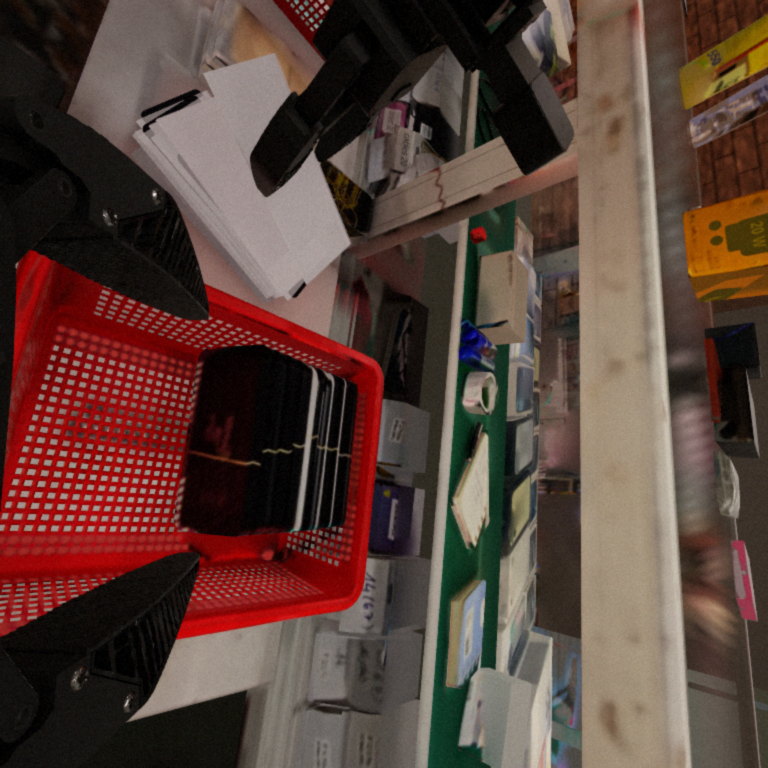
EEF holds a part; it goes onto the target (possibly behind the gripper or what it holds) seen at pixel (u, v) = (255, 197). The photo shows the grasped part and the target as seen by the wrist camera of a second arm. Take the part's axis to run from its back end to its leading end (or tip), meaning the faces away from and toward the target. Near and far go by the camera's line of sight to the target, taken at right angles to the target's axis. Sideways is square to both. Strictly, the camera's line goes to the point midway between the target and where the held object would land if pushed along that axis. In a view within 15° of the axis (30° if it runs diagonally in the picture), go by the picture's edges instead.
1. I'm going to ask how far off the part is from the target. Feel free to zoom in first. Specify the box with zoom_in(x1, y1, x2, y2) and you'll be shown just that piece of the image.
zoom_in(30, 10, 390, 370)
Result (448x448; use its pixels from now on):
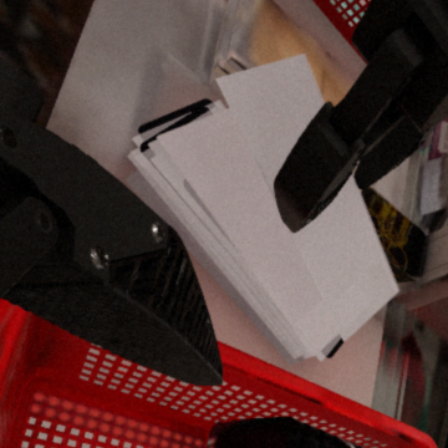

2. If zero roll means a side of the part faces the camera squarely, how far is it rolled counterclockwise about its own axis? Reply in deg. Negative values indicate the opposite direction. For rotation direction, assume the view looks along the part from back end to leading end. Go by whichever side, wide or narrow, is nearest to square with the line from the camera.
8

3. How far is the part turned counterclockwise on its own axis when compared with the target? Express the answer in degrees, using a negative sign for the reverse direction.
-1

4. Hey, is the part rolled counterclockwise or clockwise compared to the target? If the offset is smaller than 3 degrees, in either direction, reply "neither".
neither

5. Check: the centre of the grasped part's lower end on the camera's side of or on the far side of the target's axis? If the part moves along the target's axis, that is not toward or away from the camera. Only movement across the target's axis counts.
Far side

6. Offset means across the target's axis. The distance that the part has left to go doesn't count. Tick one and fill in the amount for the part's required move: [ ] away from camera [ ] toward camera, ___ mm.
Toward camera, 6.1 mm

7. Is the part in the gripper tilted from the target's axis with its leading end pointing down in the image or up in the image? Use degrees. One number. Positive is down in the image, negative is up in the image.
-11

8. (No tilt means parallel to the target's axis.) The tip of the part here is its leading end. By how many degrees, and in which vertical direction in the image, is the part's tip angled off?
11° up

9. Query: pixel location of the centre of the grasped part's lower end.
(324, 205)

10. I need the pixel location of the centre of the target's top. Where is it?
(281, 233)

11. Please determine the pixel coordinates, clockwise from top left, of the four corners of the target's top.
(156, 134), (245, 101), (371, 304), (314, 356)

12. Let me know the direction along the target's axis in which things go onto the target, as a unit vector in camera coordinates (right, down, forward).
[-0.75, 0.09, 0.65]

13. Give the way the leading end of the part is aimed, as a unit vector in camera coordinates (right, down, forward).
[-0.84, -0.03, 0.54]

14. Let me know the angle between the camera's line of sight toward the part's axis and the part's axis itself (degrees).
49 degrees

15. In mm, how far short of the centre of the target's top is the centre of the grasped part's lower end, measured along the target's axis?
49.1 mm

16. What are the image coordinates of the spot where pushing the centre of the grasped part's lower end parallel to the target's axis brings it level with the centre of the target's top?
(286, 230)
